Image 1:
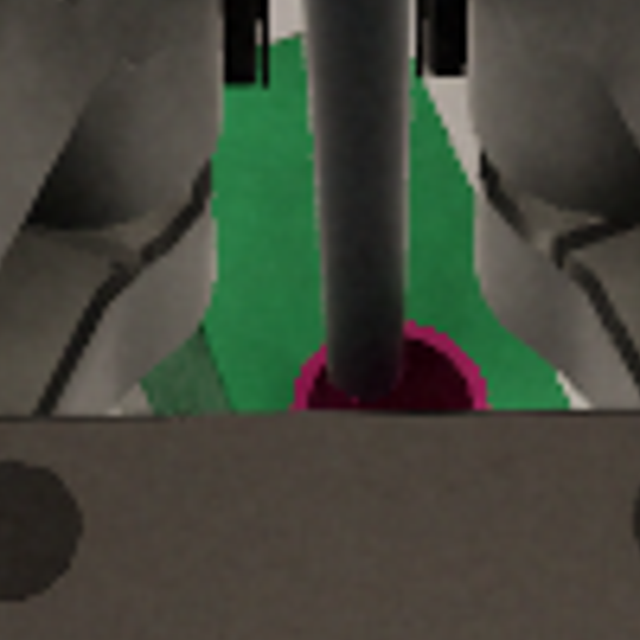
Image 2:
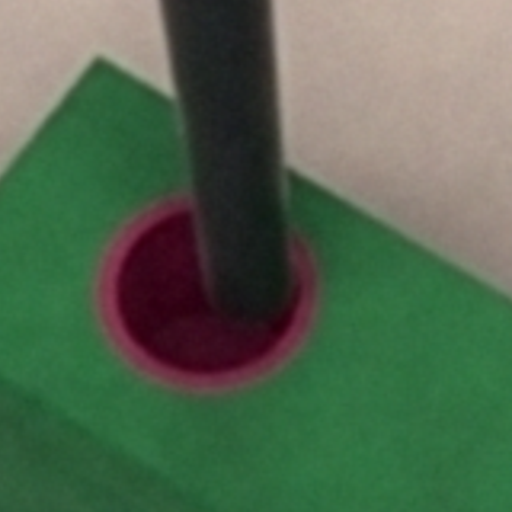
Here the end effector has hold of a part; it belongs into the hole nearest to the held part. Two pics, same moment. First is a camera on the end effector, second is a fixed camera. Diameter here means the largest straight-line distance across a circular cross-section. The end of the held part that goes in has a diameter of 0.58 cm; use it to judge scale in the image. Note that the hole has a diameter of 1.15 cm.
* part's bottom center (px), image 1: [365, 370]
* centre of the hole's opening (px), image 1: [390, 411]
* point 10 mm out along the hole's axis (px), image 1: [391, 330]
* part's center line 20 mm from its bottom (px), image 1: [362, 226]
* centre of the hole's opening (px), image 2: [207, 289]
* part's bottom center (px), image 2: [251, 295]
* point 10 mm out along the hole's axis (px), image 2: [202, 215]
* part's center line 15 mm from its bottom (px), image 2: [235, 164]
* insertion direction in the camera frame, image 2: [0.00, 0.44, 0.90]
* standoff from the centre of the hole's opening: 1.1 mm
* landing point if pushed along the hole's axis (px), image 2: [252, 304]
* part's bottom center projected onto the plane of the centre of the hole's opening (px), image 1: [365, 379]

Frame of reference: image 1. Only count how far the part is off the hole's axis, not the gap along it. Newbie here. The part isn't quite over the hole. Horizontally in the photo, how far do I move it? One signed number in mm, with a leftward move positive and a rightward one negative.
-1.7 mm

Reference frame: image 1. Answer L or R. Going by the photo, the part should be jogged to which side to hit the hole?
R

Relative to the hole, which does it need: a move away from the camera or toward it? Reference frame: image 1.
toward

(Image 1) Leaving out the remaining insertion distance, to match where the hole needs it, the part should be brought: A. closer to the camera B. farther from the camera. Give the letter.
A

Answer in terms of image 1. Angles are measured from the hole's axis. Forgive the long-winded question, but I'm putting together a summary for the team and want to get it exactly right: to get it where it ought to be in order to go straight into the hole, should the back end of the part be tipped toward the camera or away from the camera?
Away

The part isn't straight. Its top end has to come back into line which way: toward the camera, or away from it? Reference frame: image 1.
away

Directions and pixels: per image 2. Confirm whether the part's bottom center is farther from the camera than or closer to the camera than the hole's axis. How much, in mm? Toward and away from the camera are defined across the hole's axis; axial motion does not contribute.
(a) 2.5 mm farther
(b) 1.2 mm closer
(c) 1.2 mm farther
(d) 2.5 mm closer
b
